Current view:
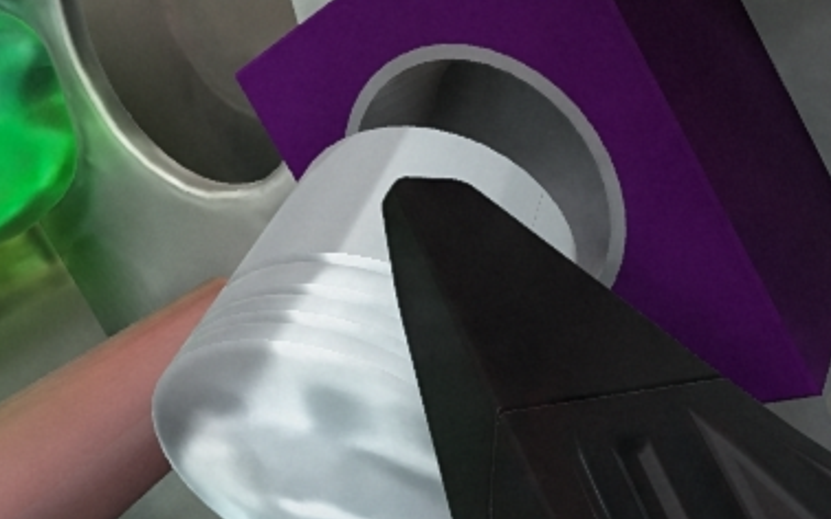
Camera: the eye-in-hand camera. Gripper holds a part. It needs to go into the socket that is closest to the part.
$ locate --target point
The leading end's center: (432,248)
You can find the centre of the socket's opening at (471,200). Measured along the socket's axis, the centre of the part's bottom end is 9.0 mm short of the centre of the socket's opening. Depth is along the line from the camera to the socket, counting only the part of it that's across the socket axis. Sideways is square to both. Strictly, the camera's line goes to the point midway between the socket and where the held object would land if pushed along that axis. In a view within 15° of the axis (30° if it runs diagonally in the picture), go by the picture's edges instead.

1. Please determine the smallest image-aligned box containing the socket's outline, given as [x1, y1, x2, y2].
[354, 59, 610, 327]

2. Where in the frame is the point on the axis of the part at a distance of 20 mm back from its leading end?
(390,344)

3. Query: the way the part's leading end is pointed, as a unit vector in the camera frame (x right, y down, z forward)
[0.27, -0.57, 0.77]

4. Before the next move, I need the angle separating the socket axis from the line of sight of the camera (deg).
40

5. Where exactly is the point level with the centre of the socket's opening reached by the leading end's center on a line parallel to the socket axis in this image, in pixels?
(461,223)

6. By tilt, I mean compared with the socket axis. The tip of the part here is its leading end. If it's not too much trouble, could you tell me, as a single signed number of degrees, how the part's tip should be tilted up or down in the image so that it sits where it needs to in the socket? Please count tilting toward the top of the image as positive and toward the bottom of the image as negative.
-18°

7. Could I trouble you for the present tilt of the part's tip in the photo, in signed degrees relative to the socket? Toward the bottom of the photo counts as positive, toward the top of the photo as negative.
-18°

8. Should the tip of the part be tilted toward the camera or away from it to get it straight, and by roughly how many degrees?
Toward the camera, 3°

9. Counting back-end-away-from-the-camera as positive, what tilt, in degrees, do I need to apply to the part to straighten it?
3 degrees

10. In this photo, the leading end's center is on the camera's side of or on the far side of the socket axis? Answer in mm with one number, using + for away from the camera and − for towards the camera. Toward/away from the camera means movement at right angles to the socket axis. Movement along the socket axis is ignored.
+4.5

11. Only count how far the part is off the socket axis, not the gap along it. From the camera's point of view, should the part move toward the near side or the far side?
Toward the near side.

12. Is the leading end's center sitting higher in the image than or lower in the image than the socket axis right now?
lower

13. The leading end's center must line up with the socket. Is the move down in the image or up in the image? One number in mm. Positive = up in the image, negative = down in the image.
+1.8
